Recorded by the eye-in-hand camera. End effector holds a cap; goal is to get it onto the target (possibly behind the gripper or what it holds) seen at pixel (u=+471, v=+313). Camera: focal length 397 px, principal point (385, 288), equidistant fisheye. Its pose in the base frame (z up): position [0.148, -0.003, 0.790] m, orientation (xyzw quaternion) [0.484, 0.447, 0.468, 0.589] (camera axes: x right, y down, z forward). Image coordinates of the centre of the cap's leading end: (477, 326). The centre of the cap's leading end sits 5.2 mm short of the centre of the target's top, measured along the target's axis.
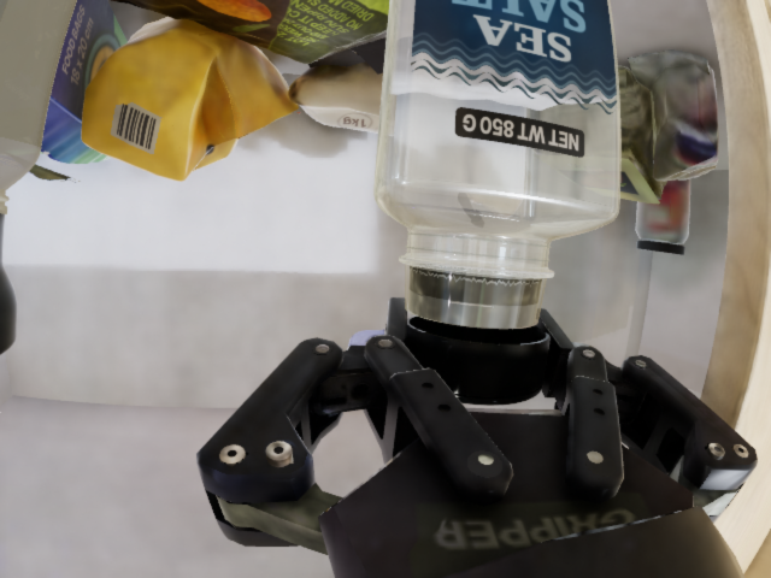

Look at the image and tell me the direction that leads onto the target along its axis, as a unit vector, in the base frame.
[0.00, 0.00, -1.00]
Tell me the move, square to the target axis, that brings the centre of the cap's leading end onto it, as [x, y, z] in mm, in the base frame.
[-3.0, -3.1, 0.0]
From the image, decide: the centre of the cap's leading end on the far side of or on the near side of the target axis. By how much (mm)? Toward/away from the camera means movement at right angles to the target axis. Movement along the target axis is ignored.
Unclear from this view: somewhere between 1 mm to the far side and 12 mm to the far side. A closer look or another angle would help.
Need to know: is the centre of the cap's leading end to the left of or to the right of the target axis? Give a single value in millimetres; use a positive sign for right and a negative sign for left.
+3
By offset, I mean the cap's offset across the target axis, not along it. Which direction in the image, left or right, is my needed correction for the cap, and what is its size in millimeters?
Left, 3 mm
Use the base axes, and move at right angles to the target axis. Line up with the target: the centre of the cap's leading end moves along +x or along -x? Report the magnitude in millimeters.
Unclear from this view: probably between 11 mm -x and 1 mm -x. I'd look again from closer, or from another side.
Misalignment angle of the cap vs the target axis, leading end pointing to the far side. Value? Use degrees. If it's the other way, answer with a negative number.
+1
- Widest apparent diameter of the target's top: 134 px
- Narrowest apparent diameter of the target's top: 24 px
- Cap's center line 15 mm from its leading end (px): (473, 365)
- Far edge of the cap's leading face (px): (478, 314)
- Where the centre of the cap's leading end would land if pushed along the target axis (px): (479, 312)
